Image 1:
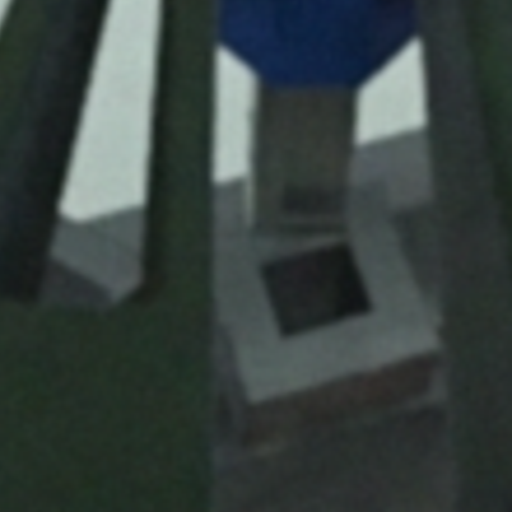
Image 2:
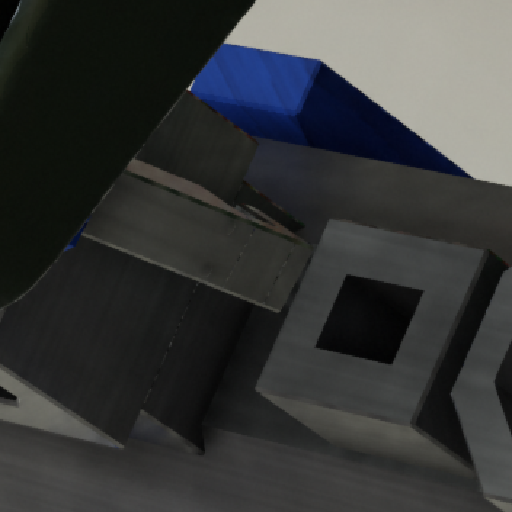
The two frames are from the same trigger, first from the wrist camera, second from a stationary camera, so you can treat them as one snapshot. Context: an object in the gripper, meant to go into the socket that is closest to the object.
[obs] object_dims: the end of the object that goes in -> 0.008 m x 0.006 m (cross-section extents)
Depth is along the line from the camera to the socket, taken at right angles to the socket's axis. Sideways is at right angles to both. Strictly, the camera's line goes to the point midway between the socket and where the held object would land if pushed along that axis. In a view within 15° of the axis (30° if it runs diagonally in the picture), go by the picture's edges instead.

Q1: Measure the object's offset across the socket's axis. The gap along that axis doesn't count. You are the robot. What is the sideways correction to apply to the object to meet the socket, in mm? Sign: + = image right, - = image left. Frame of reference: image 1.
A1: +2.8 mm

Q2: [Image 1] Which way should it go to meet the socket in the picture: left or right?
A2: Right

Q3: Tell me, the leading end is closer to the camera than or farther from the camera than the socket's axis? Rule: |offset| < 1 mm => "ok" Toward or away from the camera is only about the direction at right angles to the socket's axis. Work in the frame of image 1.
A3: ok

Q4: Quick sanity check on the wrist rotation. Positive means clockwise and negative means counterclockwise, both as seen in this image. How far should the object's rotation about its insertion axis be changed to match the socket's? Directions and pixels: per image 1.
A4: -16°

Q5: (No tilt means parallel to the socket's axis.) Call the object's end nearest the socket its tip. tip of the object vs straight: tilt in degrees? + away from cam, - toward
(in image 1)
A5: -10°
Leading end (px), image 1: (295, 205)
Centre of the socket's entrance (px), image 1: (315, 287)
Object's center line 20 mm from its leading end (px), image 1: (305, 53)
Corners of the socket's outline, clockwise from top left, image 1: (256, 264), (348, 238), (375, 311), (281, 339)
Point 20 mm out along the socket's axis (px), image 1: (332, 194)
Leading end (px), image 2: (269, 261)
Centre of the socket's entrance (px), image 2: (369, 319)
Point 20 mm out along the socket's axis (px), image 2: (224, 214)
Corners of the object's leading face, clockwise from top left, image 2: (258, 208), (317, 248), (281, 315), (222, 274)
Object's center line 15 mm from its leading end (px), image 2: (140, 209)
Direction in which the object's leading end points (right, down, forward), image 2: [0.67, 0.26, 0.69]
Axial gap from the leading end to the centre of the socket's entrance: 15.4 mm
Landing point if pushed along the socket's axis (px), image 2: (380, 342)
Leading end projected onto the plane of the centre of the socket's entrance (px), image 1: (285, 276)
